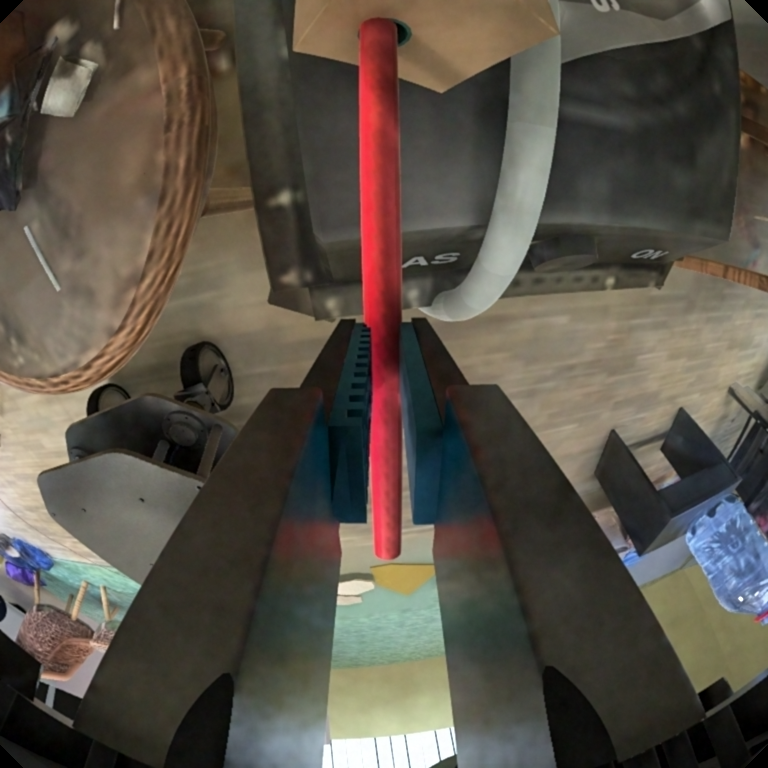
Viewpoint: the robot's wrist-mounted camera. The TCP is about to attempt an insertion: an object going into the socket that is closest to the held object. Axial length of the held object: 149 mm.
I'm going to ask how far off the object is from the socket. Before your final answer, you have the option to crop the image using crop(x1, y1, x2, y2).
crop(290, 0, 430, 140)
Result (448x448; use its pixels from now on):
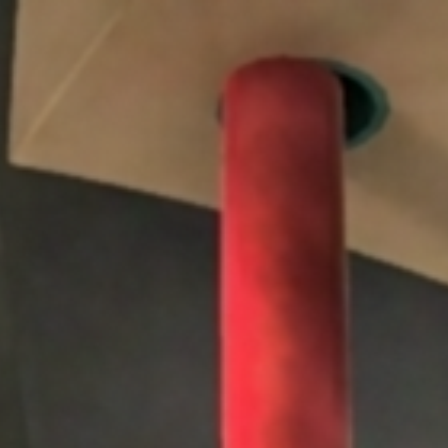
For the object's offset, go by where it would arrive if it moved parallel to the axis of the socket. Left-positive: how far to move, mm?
-1.6 mm
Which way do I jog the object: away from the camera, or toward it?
away
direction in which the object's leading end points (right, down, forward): [-0.02, -0.97, -0.24]
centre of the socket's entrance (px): (302, 110)
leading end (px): (282, 90)
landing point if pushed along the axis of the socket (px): (282, 86)
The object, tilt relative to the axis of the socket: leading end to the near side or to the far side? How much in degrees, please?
1° to the near side
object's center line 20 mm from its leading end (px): (285, 259)
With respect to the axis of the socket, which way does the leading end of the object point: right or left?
right
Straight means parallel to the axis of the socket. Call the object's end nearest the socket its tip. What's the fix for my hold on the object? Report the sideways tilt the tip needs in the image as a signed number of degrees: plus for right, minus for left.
-2°
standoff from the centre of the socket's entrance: 0.5 mm
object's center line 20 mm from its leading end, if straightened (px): (295, 256)
